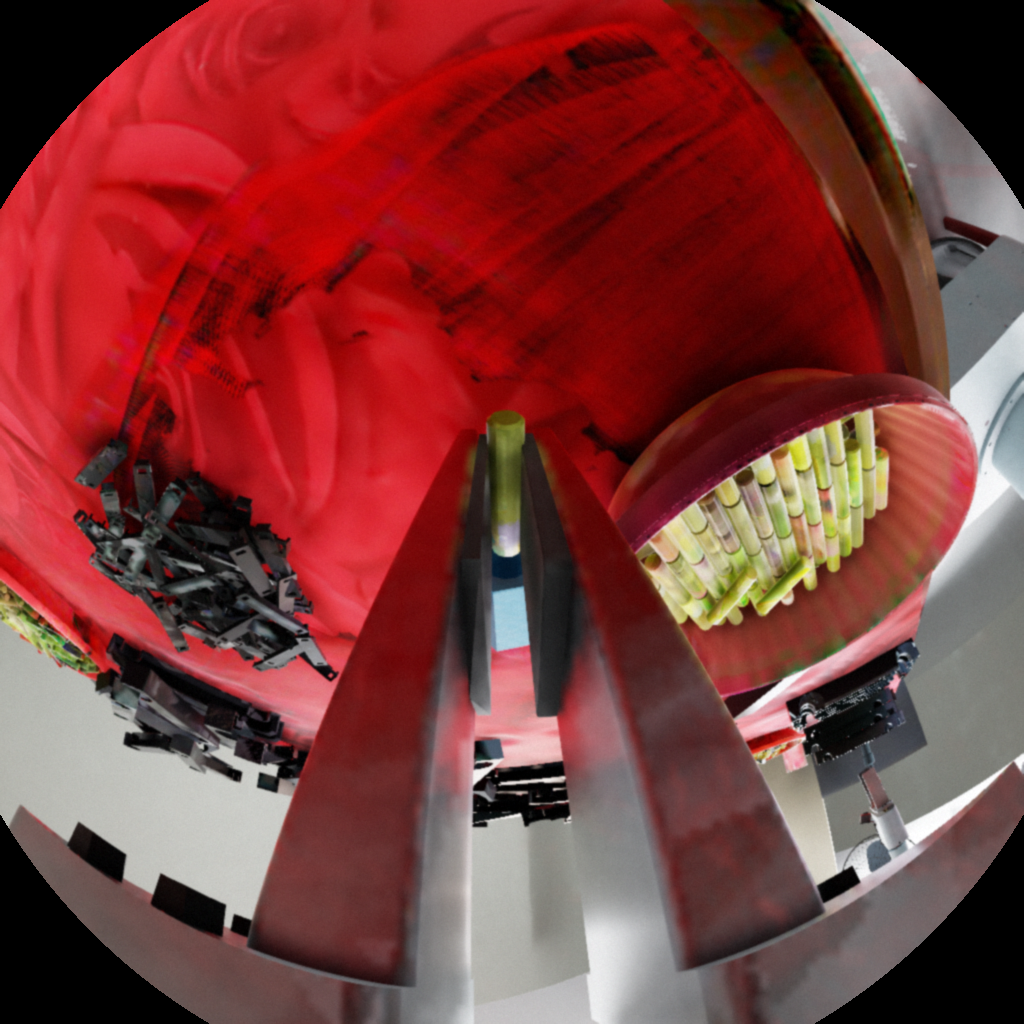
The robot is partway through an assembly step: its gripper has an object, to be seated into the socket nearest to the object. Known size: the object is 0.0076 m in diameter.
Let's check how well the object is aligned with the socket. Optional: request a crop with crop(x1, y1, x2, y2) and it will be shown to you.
crop(420, 440, 600, 620)
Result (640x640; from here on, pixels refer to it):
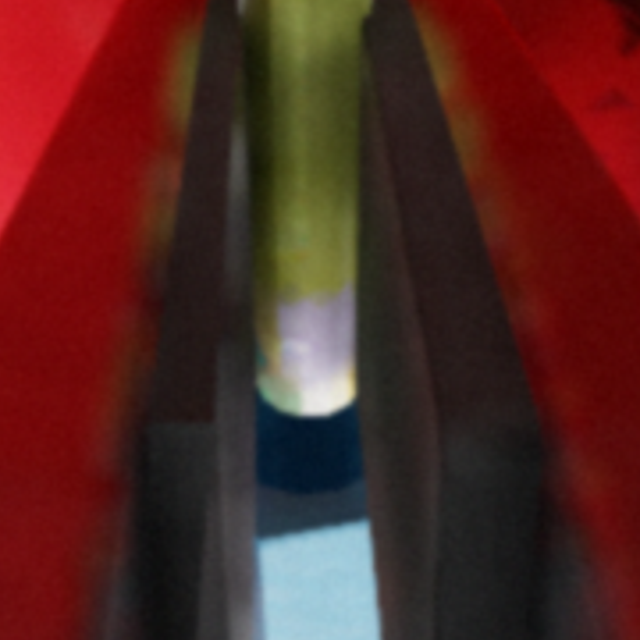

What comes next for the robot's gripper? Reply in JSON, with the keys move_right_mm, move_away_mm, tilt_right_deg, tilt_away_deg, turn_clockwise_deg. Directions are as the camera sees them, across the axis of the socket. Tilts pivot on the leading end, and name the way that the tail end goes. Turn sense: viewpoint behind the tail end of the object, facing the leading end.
{"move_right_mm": -0.2, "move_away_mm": 1.9, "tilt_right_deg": 0, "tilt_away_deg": -1, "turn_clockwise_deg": 0}
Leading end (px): (309, 382)
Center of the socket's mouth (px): (307, 425)
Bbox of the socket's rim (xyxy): [223, 361, 392, 494]
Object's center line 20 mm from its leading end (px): (307, 161)
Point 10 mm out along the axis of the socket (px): (306, 335)
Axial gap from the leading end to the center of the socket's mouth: 7.1 mm
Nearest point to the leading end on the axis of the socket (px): (306, 363)
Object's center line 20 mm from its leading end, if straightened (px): (307, 167)
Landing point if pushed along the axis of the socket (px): (310, 445)
